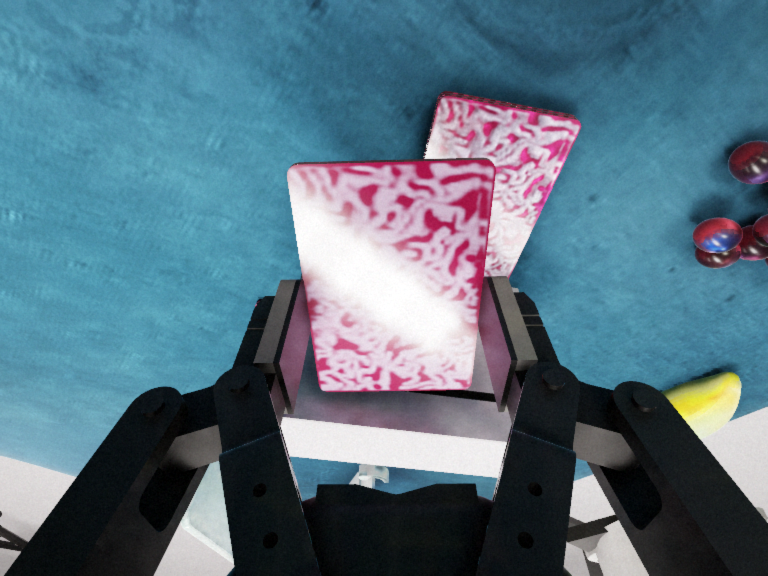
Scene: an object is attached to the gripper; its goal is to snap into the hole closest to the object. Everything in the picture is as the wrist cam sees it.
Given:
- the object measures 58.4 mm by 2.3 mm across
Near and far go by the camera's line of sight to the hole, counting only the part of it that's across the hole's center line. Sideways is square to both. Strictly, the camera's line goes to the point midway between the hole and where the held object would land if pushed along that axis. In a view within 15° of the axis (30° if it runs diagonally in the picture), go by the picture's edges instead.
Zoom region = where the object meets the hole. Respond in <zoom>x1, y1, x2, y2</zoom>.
<zoom>100, 30, 570, 500</zoom>
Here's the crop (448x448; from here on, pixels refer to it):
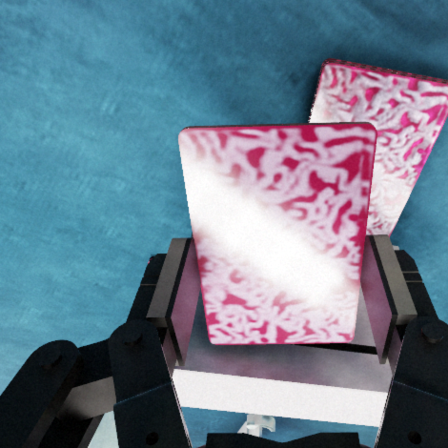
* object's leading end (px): (281, 341)
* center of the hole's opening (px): (329, 345)
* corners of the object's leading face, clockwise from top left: (212, 340), (350, 338), (351, 342), (211, 345)
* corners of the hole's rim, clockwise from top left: (263, 333), (393, 349), (395, 356), (262, 340)
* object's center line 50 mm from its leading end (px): (279, 237)
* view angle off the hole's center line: 38 degrees
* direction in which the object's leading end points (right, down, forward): [0.03, 0.84, 0.54]
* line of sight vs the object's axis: 44 degrees
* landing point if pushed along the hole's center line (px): (277, 353)

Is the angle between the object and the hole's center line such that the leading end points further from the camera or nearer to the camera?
nearer

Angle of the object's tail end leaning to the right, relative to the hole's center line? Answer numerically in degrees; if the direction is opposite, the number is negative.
-14

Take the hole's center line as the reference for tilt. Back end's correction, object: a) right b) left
a

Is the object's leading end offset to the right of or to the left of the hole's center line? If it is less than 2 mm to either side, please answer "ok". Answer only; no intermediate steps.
left

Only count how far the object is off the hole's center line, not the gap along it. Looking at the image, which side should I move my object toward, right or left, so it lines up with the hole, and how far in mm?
Right, 19.4 mm

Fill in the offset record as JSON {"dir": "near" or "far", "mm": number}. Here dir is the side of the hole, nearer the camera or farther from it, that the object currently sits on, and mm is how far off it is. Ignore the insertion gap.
{"dir": "near", "mm": 14.8}

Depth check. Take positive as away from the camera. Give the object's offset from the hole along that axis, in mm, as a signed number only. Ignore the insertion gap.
-14.8
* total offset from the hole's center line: 2.44 cm
